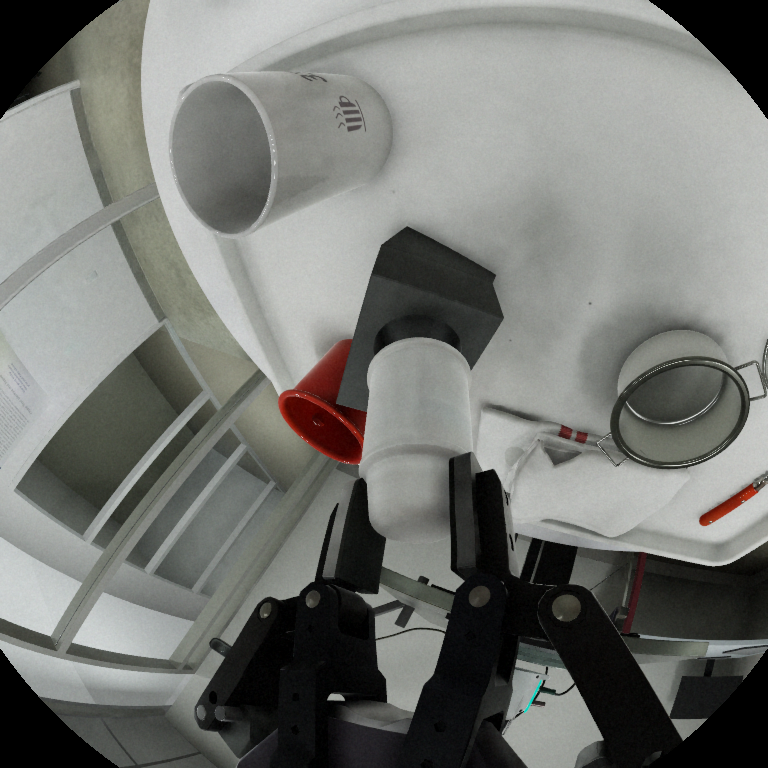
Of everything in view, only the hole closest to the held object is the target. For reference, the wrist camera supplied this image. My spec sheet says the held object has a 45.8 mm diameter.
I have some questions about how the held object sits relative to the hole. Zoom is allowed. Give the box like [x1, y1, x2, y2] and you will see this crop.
[220, 190, 690, 660]
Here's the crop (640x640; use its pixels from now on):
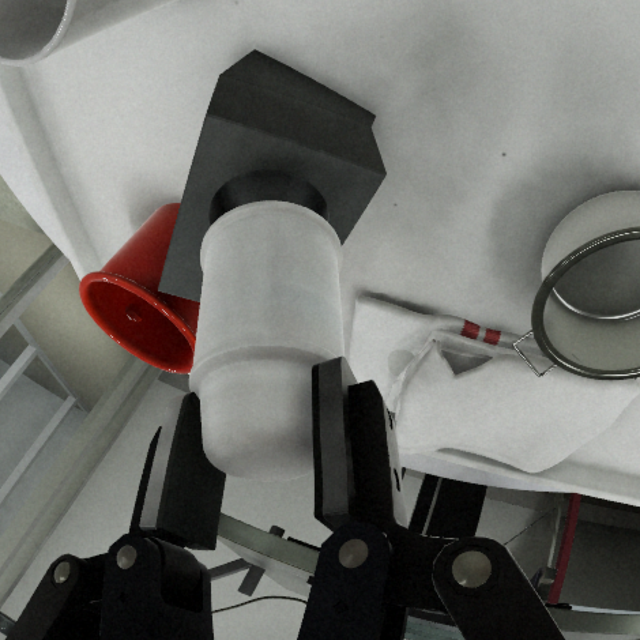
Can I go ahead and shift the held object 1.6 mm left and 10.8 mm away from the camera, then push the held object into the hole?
Not yet. Tilt the held object's tail end 3° away from the camera, pivoting on its leading end. Then make that move, and push it straight in.
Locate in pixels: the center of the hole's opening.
(268, 220)
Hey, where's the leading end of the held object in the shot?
(271, 258)
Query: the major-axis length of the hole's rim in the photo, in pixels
120 px
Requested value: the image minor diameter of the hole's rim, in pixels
93 px
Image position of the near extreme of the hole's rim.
(271, 169)
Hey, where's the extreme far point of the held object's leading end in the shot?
(268, 305)
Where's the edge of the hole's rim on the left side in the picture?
(208, 217)
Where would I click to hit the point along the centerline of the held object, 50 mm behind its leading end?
(268, 393)
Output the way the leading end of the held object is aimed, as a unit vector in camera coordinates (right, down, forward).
[0.09, -0.68, 0.73]
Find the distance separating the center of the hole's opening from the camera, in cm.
17.3 cm
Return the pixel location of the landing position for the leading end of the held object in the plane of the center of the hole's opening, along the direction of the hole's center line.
(274, 198)
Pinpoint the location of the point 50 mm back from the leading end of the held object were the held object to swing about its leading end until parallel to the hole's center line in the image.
(262, 397)
